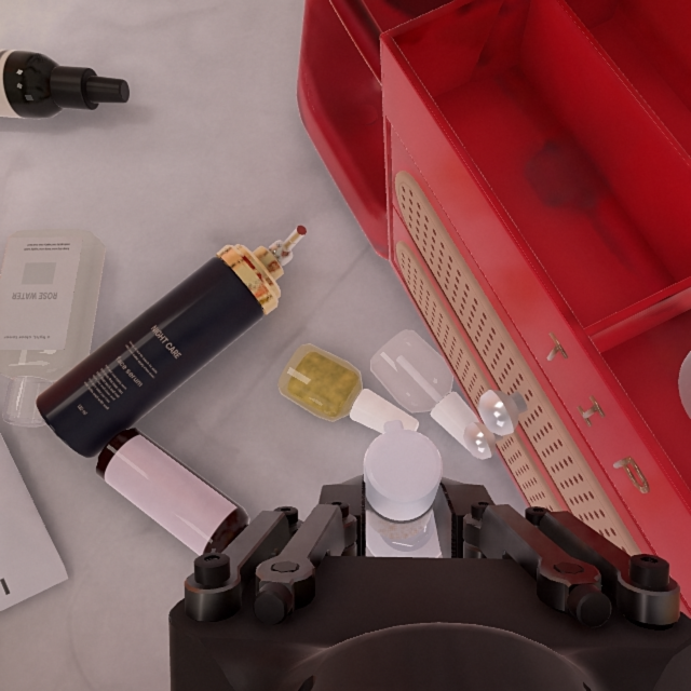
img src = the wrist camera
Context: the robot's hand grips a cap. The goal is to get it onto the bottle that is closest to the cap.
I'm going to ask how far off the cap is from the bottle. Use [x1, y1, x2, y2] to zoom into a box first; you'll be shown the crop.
[320, 450, 450, 580]
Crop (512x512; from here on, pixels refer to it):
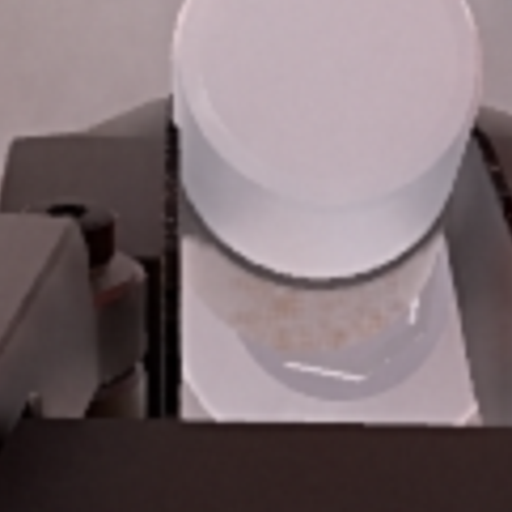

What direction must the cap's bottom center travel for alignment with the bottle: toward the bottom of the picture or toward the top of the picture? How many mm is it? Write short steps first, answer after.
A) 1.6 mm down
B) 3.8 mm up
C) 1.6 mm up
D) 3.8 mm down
Bottom at (304, 216), bottle at (339, 271)
Gap along the axis ≈ 20.3 mm
Pushed straight on, it lands at (305, 232)
Its miss has a component of 39.6 px toward the top of the picture
Scale that way ≈ 10.45 px/mm
Offset = 39.6 / 10.45 = 3.8 mm
Answer: D

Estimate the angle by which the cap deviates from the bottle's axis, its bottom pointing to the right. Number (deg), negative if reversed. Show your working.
Bottom at (304, 216)
30 mm back along its center line: (318, 114)
If it were straight, that would be at (301, 186)
The difference has a component of 18.9 px to the right
At about 12.31 px/mm, that's 18.9 / 12.31 = 1.5 mm
Its tail end leans asin(1.5 / 30) = 3° that way, so its bottom points to the left
Answer: -3

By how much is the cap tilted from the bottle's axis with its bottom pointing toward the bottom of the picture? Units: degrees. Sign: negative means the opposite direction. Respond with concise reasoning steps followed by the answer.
Bottom at (304, 216)
30 mm back along its center line: (318, 114)
If it were straight, that would be at (301, 186)
The difference has a component of 73.1 px toward the top of the picture
At about 12.62 px/mm, that's 73.1 / 12.62 = 5.8 mm
Its tail end leans asin(5.8 / 30) = 11° that way, so its bottom points toward the bottom of the picture
Answer: 11

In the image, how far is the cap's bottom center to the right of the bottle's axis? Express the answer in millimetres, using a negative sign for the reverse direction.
-3.3

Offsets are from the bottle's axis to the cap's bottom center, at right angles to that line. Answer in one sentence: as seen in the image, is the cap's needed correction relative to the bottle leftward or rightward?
Its needed correction is rightward.
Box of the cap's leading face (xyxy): [168, 84, 440, 354]
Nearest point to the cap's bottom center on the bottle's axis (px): (341, 258)
